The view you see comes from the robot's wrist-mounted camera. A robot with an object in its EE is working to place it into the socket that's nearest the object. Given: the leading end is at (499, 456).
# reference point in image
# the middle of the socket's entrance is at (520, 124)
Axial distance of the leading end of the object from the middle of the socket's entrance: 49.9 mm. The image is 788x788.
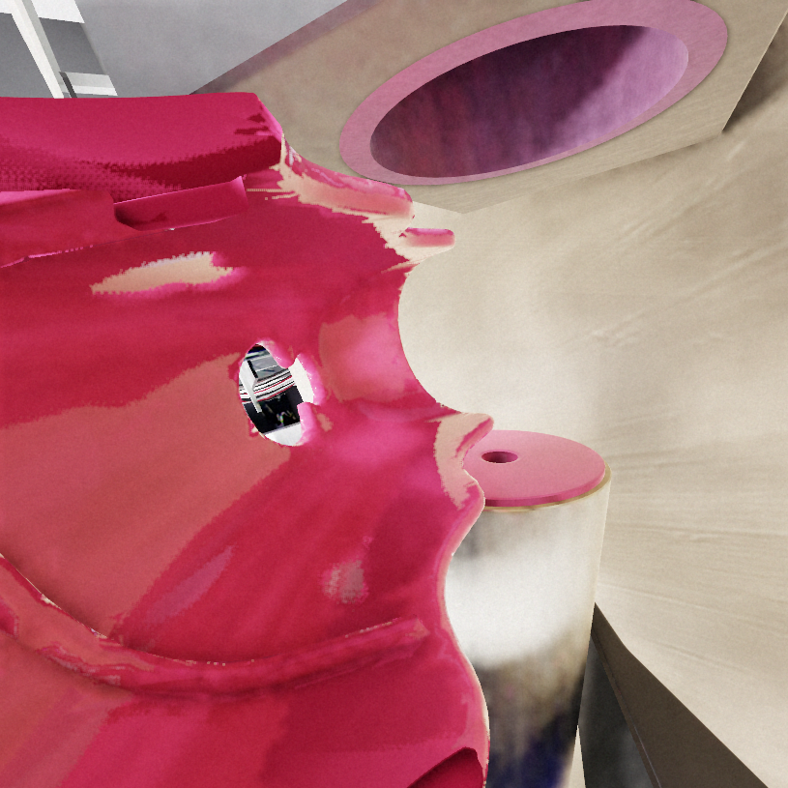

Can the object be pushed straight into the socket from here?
Not yet. Tilt the object's rear end 11° to the right and 3° away from the viewer, pivoting on its leading end. Shift the object 12.3 mm to the right and 5.7 mm away from the viewer. Then guide it straight in.
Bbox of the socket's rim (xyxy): [370, 25, 688, 177]
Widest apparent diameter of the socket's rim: 331 px
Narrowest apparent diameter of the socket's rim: 118 px
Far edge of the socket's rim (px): (516, 166)
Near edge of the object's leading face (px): (498, 502)
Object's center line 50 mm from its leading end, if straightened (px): (536, 639)
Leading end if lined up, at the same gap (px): (559, 435)
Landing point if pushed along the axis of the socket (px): (435, 132)
